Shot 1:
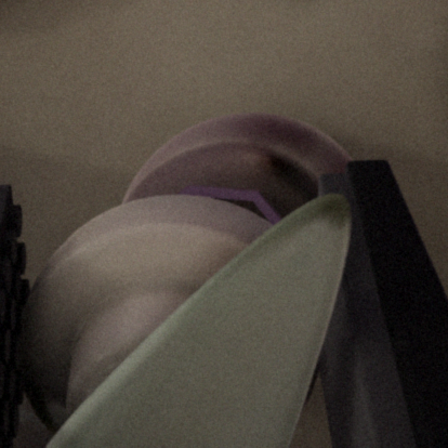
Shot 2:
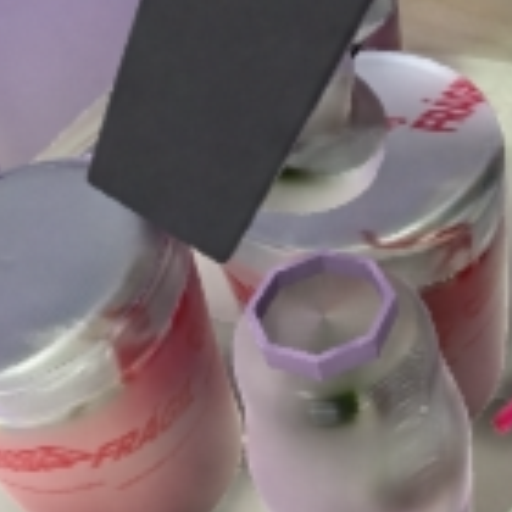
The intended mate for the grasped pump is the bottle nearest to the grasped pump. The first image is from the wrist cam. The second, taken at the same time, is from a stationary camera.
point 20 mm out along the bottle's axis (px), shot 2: (297, 217)
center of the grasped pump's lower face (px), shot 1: (179, 319)
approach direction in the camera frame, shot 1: [0.00, 0.10, 1.00]
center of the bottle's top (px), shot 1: (214, 276)
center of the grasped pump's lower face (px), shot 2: (275, 140)
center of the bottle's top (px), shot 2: (319, 301)
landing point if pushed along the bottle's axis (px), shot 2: (318, 302)
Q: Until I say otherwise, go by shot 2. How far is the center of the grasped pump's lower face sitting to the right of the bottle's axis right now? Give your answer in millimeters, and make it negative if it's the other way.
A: -0.2
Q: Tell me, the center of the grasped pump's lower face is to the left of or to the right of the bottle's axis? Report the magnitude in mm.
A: left, 0.2 mm
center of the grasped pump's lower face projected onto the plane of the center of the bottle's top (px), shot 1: (213, 274)
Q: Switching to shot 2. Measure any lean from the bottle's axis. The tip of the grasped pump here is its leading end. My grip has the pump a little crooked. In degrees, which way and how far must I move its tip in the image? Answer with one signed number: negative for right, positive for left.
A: -22°
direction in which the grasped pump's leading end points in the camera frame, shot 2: [-0.13, 0.75, 0.65]
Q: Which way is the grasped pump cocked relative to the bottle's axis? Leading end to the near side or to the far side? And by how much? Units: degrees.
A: far side, 7°
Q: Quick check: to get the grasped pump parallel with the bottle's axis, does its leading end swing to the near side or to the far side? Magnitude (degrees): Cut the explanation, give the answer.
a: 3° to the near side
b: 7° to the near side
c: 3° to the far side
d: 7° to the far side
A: b
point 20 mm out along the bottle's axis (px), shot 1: (198, 298)
